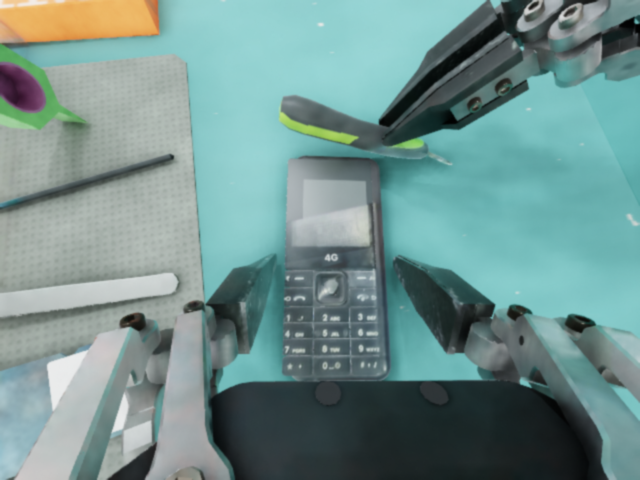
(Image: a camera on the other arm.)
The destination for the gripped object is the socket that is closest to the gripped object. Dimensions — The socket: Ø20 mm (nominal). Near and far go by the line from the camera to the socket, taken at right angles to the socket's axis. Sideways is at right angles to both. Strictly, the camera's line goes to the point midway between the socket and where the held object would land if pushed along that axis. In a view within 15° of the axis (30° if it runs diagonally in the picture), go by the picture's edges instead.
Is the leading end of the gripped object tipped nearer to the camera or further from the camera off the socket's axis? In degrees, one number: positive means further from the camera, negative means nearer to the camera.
-9

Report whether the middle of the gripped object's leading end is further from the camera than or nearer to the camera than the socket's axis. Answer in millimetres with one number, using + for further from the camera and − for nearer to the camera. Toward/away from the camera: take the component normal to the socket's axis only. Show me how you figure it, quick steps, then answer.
Leading end at (279, 108), socket at (20, 88)
Gap along the axis ≈ 134.6 mm
Pushed straight in, it lands at (22, 88)
Its miss has a component of 1.6 px further from the camera
Scale that way ≈ 2.23 px/mm
Offset = 1.6 / 2.23 = 0.7 mm
Answer: 0.7

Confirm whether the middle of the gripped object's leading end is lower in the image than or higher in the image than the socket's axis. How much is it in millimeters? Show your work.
Leading end at (279, 108), socket at (20, 88)
Gap along the axis ≈ 134.6 mm
Pushed straight in, it lands at (22, 88)
Its miss has a component of 0.6 px toward the top of the picture
Scale that way ≈ 2.53 px/mm
Offset = 0.6 / 2.53 = 0.2 mm
Answer: higher, 0.2 mm

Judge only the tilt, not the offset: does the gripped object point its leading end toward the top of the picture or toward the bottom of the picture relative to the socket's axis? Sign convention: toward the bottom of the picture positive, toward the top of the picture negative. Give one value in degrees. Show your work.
Leading end at (279, 108)
50 mm back along its center line: (363, 134)
If it were straight, that would be at (372, 115)
The difference has a component of 20.5 px toward the bottom of the picture
At about 2.0 px/mm, that's 20.5 / 2.0 = 10.2 mm
Its back end leans asin(10.2 / 50) = 12° that way, so its leading end points toward the top of the picture
Answer: -12
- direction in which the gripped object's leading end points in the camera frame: [-0.95, -0.17, -0.25]
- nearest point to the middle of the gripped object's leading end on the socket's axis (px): (278, 108)
